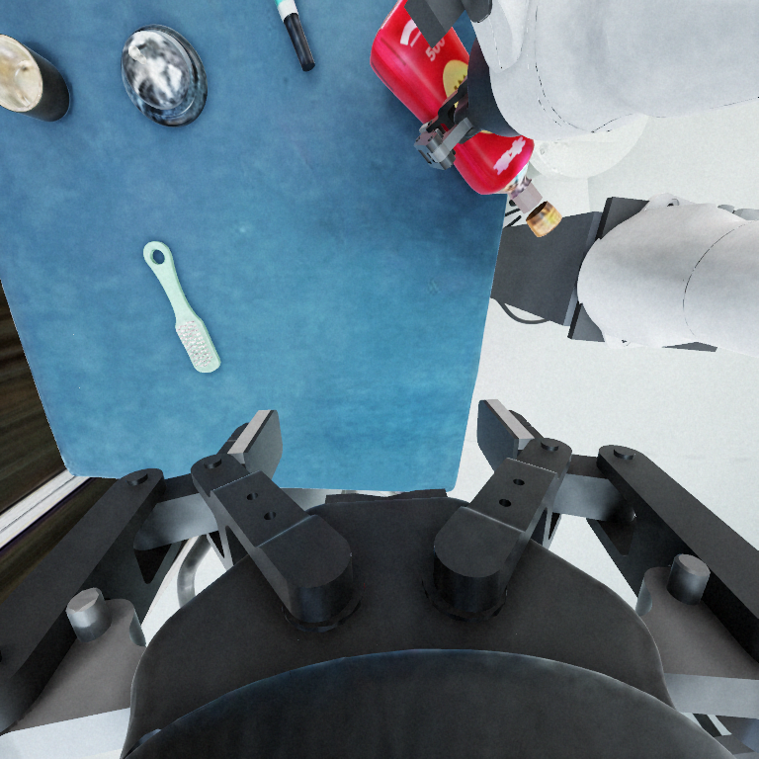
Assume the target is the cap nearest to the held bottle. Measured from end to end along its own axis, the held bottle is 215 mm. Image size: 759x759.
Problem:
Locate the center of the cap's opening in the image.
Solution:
(536, 211)
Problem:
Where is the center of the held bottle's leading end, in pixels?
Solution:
(532, 204)
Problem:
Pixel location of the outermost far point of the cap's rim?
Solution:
(534, 208)
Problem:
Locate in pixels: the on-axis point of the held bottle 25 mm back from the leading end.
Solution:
(518, 187)
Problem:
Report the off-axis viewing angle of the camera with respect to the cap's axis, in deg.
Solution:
76
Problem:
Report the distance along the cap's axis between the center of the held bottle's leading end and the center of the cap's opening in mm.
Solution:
8.9 mm
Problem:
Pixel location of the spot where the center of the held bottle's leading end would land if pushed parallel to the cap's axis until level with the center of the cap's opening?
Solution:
(537, 210)
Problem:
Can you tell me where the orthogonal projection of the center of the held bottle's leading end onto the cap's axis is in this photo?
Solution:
(531, 205)
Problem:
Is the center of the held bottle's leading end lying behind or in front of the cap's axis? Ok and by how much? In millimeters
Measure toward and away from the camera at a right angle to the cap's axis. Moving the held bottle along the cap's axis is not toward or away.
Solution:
Can't tell exactly from this view: somewhere between 19.0 mm in front and 1.0 mm behind. I'd look again from closer, or from another side.
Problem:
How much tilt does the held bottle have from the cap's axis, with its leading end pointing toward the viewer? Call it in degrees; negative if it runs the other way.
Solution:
-4
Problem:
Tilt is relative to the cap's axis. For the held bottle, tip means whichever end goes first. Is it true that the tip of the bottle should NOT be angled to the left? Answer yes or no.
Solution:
yes
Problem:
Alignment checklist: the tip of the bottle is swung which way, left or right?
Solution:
left
